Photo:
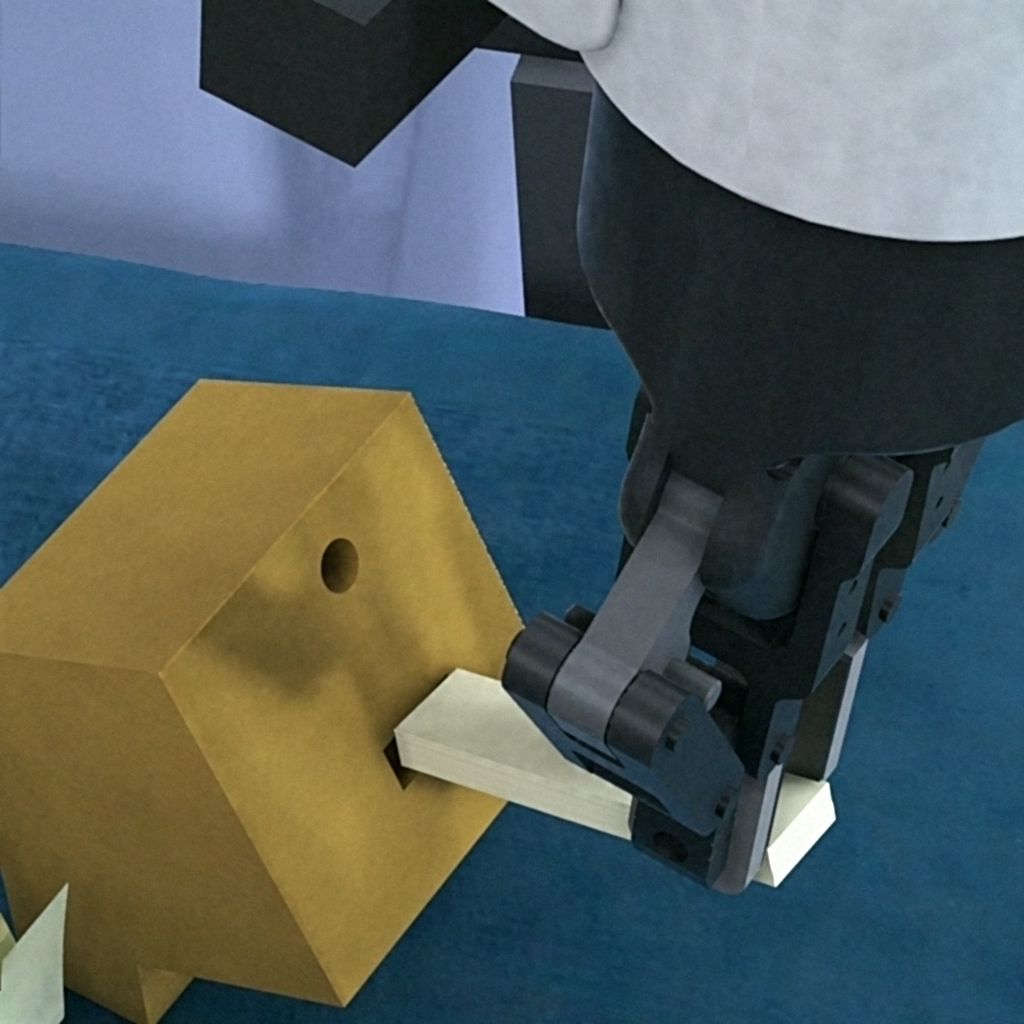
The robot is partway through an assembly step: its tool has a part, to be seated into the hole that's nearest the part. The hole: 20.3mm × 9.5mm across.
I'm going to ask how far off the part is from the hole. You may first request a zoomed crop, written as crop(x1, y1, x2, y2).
crop(330, 550, 640, 860)
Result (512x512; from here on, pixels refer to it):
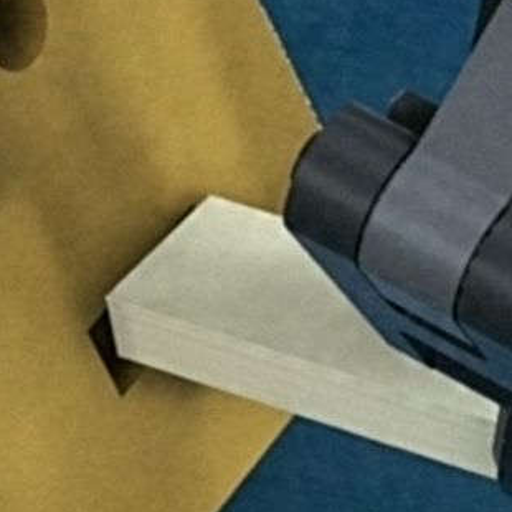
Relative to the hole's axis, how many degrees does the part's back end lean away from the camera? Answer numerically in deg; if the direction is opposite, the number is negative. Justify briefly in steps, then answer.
If it were straight, the part would be seen about 49° from end-on
It's seen about 57° from end-on
Its back end leans 57 - 49 = 8° farther from the camera, so its leading end points closer to the camera
So: 8
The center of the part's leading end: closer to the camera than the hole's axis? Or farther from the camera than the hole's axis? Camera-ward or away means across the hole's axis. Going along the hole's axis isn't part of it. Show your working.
Leading end at (164, 274), hole at (157, 300)
Gap along the axis ≈ 3.0 mm
Pushed straight in, it lands at (143, 272)
Its miss has a component of 17.9 px closer to the camera
Scale that way ≈ 6.28 px/mm
Offset = 17.9 / 6.28 = 2.9 mm
So: closer
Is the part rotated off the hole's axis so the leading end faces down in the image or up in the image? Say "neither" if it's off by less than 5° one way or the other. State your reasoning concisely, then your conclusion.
Leading end at (164, 274)
20 mm back along its center line: (320, 324)
If it were straight, that would be at (310, 294)
The difference has a component of 27.8 px down in the image
At about 9.76 px/mm, that's 27.8 / 9.76 = 2.8 mm
Its back end leans asin(2.8 / 20) = 8° that way, so its leading end points up in the image
So: up
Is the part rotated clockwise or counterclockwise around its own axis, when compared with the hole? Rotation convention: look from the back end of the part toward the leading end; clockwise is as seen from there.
clockwise
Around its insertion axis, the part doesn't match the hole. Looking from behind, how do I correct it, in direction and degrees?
Counter-clockwise by 7°
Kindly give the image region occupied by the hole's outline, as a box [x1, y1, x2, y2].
[86, 203, 226, 398]
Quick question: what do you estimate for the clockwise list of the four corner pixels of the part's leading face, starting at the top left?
(106, 296), (210, 195), (221, 254), (118, 355)
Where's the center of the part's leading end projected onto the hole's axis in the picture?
(178, 303)
